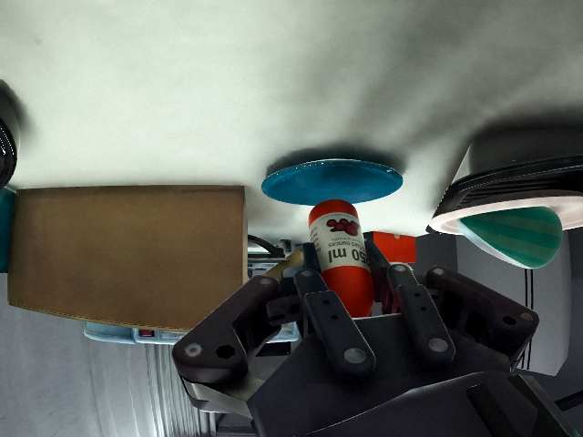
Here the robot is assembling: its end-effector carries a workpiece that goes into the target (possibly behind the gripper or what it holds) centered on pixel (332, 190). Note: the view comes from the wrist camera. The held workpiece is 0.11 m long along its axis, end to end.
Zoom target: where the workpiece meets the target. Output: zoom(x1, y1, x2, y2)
zoom(190, 120, 430, 360)
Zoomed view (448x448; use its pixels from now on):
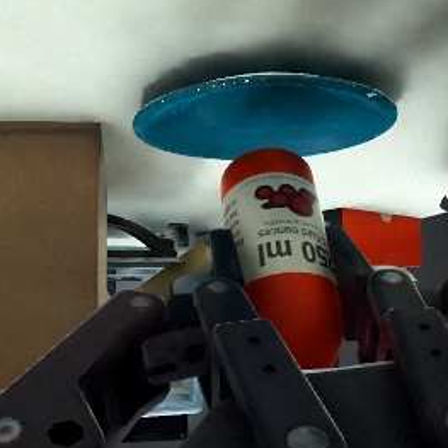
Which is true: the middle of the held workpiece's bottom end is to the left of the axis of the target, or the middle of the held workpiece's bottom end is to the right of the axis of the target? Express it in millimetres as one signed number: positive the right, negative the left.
-1
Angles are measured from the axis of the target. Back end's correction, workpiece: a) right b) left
b
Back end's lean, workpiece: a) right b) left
a
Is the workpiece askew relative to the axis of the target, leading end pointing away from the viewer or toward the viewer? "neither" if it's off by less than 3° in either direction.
away
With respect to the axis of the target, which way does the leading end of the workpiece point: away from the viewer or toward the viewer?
away
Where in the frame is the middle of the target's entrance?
(265, 130)
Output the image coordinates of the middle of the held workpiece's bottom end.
(265, 176)
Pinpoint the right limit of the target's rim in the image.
(382, 125)
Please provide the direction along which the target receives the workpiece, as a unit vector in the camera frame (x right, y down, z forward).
[-0.01, -0.98, 0.19]
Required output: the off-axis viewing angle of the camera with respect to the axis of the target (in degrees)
73°
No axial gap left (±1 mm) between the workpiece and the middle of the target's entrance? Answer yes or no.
no
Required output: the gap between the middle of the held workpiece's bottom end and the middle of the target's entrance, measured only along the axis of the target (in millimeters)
18 mm
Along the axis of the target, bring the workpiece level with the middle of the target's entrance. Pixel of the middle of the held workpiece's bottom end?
(263, 130)
